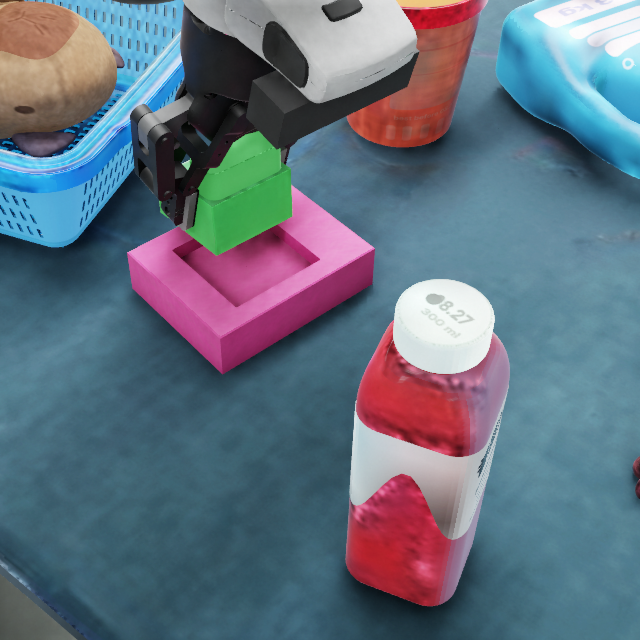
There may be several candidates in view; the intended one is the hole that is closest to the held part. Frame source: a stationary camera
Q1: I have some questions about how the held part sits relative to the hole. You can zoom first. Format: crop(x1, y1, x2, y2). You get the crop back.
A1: crop(30, 60, 370, 400)
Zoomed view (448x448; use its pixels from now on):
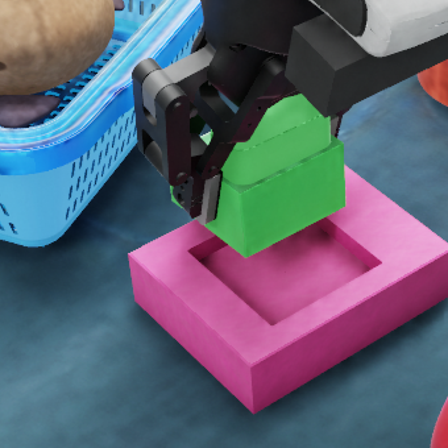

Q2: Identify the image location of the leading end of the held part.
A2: [258, 202]

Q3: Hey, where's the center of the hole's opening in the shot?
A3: [284, 256]

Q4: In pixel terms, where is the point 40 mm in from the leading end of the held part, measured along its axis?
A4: [252, 135]

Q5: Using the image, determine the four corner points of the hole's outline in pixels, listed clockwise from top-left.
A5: [186, 250], [296, 193], [383, 262], [271, 326]

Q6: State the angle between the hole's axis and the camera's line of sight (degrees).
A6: 48°

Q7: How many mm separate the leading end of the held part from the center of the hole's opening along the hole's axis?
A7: 7.2 mm

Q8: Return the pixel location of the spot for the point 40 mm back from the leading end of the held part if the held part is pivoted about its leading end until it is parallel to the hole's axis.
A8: [255, 138]

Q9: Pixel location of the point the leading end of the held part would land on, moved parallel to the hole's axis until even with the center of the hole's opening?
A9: [259, 214]

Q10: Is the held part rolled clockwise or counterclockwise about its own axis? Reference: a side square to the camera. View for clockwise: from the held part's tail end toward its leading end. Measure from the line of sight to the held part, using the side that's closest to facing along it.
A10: Counterclockwise

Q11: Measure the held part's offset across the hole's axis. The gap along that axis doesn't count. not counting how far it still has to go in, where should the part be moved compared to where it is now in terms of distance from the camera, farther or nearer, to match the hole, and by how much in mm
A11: nearer, 32.4 mm

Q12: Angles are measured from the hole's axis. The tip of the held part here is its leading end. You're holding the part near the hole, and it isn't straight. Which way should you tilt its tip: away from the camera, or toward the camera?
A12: away

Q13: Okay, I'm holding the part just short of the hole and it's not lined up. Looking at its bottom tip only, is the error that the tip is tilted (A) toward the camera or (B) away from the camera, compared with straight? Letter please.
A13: A

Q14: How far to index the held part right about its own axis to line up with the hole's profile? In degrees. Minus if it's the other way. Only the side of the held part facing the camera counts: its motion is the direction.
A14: 0

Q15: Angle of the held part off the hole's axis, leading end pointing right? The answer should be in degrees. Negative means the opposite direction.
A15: 1

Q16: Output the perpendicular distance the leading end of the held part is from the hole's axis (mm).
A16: 34.4 mm
